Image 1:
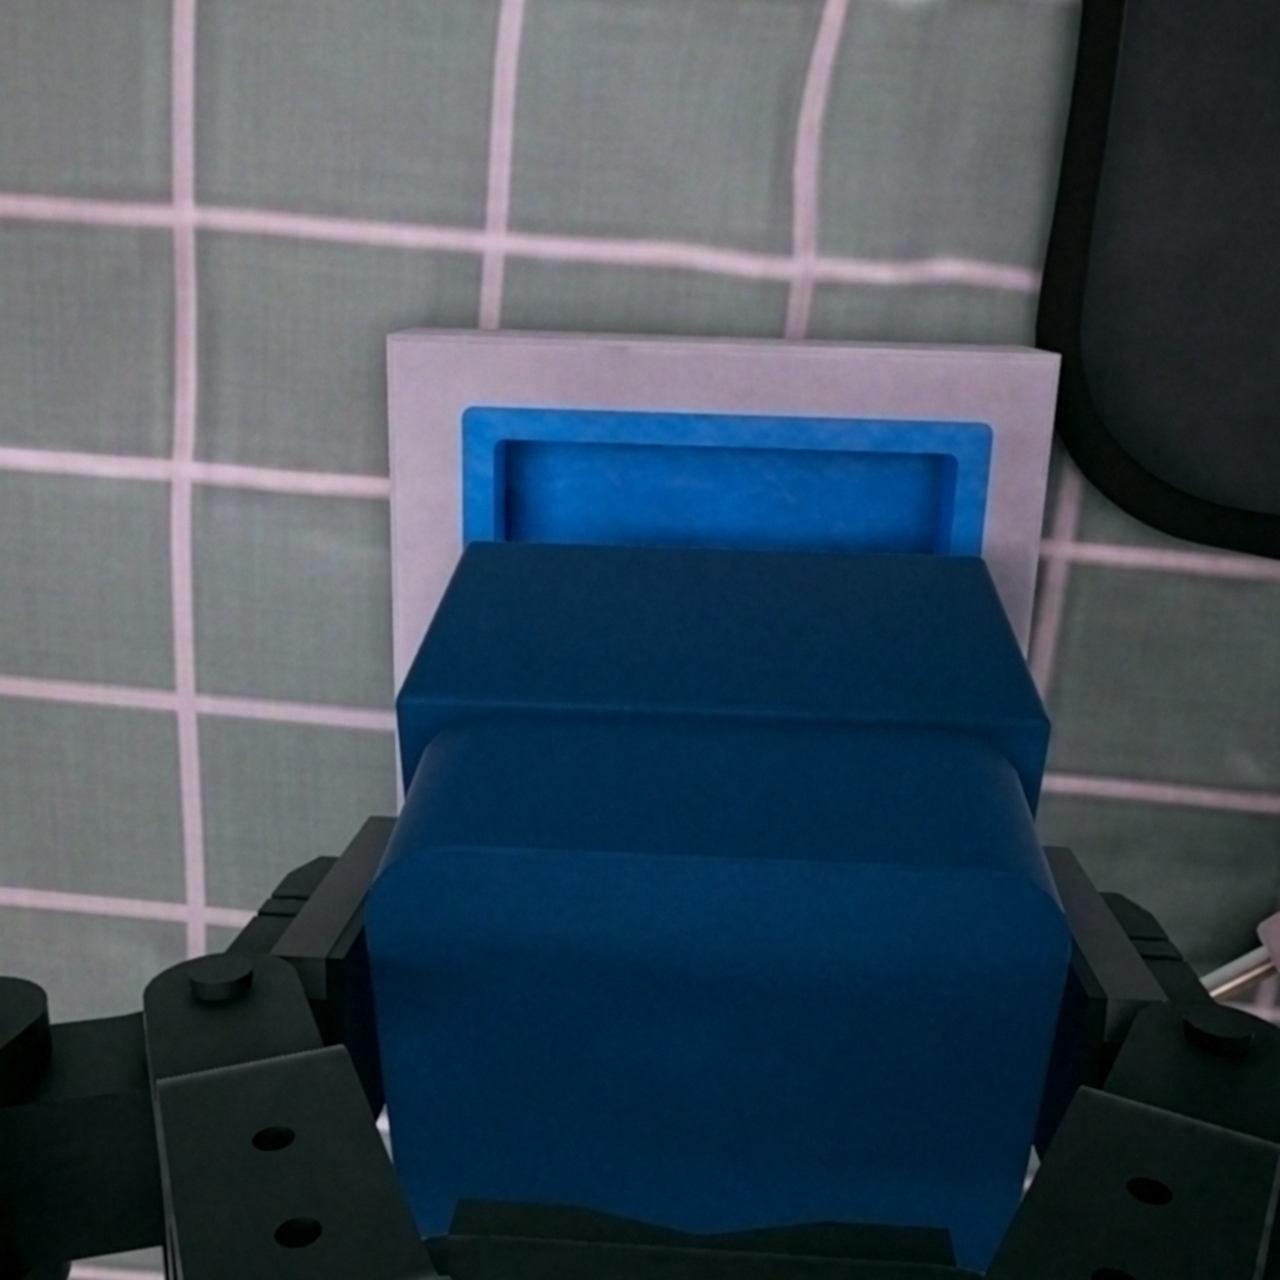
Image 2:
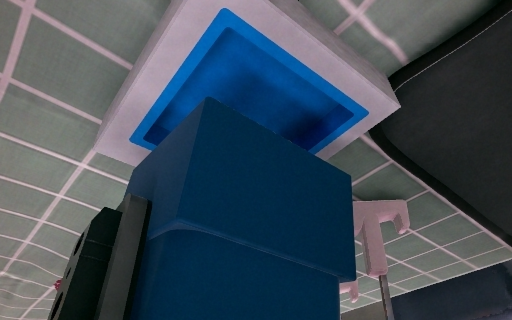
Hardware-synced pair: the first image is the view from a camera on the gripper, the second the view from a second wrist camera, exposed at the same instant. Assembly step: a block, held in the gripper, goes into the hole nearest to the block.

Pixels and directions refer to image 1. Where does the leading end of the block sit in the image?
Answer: (714,767)

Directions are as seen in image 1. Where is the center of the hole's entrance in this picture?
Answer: (714,668)

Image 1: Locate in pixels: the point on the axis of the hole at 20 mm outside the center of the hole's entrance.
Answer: (718,713)

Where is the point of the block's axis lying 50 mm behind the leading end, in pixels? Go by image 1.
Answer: (707,1044)

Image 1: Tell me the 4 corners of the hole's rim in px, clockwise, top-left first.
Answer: (493,438), (959,454), (918,880), (494,863)

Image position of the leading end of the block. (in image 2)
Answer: (236,173)

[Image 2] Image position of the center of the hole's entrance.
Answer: (246,127)

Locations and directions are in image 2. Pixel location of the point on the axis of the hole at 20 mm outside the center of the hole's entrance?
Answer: (248,163)

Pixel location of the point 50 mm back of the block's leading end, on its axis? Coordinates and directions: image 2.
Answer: (215,309)

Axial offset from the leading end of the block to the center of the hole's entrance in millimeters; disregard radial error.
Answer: 19.8 mm

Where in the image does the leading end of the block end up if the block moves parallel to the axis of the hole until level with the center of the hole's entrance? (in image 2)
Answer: (236,137)

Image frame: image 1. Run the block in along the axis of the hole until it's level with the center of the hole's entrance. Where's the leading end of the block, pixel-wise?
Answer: (712,718)

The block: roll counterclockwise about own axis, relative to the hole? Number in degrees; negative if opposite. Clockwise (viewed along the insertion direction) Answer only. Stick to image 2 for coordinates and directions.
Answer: 1

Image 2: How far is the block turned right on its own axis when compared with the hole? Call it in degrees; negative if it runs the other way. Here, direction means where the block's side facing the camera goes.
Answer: -1

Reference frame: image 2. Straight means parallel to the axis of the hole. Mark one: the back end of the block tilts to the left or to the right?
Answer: left

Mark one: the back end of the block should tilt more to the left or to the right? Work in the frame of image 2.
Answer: right

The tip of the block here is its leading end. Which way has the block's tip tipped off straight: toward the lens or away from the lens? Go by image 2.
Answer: Toward the lens, by 9°.

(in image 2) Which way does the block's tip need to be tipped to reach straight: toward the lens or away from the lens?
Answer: Away from the lens, by 9°.

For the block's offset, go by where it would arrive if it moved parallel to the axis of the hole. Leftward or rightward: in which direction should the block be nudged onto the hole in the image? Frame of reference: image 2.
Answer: Rightward

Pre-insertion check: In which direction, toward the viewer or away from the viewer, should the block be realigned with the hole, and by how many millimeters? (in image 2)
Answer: Toward the viewer, 5.9 mm

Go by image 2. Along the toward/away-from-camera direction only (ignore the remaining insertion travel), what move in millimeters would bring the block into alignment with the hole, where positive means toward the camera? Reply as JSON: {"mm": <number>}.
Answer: {"mm": 5.9}

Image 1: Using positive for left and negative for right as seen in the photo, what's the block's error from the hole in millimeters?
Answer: +0.8 mm

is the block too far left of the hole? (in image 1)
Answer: yes
